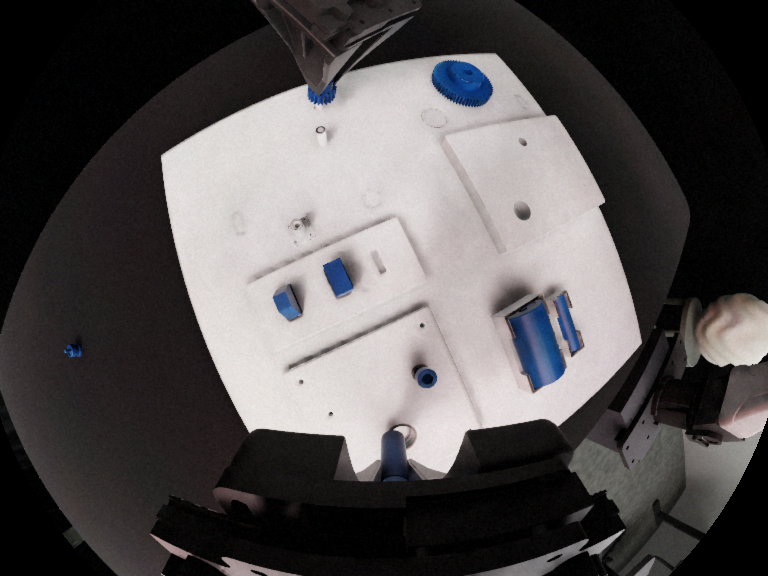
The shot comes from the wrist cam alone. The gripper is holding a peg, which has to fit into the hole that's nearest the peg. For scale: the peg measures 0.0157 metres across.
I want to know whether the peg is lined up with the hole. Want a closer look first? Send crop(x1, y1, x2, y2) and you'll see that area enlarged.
crop(340, 400, 460, 520)
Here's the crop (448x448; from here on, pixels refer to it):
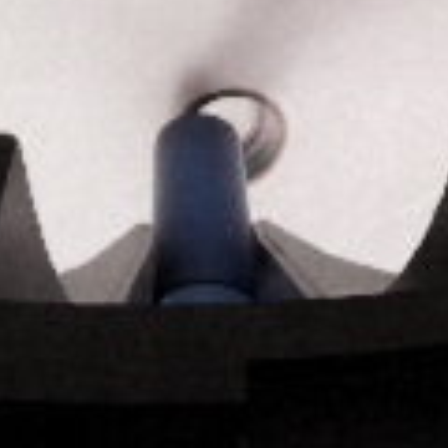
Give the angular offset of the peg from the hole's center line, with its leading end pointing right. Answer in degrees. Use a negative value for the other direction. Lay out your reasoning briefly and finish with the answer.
Leading end at (197, 147)
30 mm back along its center line: (202, 244)
If it were straight, that would be at (226, 227)
The difference has a component of 28.9 px left
At about 6.57 px/mm, that's 28.9 / 6.57 = 4.4 mm
Its rear end leans asin(4.4 / 30) = 8° that way, so its leading end points right
So: 8
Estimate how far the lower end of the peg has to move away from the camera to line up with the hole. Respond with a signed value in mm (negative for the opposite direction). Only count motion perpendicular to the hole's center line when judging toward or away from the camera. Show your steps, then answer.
Leading end at (197, 147), hole at (231, 140)
Gap along the axis ≈ 9.8 mm
Pushed straight in, it lands at (190, 126)
Its miss has a component of 27.3 px towards the camera
Scale that way ≈ 4.59 px/mm
Offset = 27.3 / 4.59 = 5.9 mm
So: 5.9
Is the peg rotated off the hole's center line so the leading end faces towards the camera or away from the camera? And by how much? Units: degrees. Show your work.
Leading end at (197, 147)
30 mm back along its center line: (202, 244)
If it were straight, that would be at (226, 227)
The difference has a component of 9.3 px away from the camera
At about 5.29 px/mm, that's 9.3 / 5.29 = 1.8 mm
Its rear end leans asin(1.8 / 30) = 3° that way, so its leading end points towards the camera
So: 3° towards
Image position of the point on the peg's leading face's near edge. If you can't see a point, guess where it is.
(183, 113)
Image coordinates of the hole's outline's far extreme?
(246, 178)
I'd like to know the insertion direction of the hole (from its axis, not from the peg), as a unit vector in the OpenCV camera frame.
[-0.11, 0.10, 0.99]
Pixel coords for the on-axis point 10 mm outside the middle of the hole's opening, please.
(241, 162)
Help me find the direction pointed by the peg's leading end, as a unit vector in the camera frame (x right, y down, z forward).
[0.01, -0.01, 1.00]
